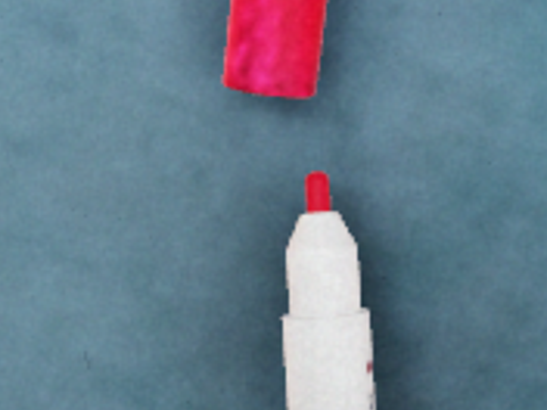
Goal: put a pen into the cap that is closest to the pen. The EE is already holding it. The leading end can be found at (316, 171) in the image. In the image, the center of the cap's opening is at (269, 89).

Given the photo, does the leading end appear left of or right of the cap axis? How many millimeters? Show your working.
Leading end at (316, 171), cap at (269, 89)
Gap along the axis ≈ 13.0 mm
Pushed straight in, it lands at (325, 95)
Its miss has a component of 56.9 px right
Scale that way ≈ 5.98 px/mm
Offset = 56.9 / 5.98 = 9.5 mm
So: 9.5 mm right
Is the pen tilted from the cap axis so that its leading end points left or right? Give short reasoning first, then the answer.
Leading end at (316, 171)
30 mm back along its center line: (327, 347)
If it were straight, that would be at (295, 335)
The difference has a component of 31.9 px right
At about 5.83 px/mm, that's 31.9 / 5.83 = 5.5 mm
Its back end leans asin(5.5 / 30) = 11° that way, so its leading end points left
So: Left
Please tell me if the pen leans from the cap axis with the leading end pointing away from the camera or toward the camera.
Away
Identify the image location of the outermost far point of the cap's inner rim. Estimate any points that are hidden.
(270, 85)
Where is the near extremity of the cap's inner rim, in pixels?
(267, 94)
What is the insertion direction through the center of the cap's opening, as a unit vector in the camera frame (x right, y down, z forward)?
[0.11, -0.99, -0.02]
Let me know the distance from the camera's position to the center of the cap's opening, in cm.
15.8 cm
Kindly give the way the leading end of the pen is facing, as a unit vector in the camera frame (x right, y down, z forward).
[-0.06, -0.97, 0.25]
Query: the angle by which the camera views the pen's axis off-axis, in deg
87
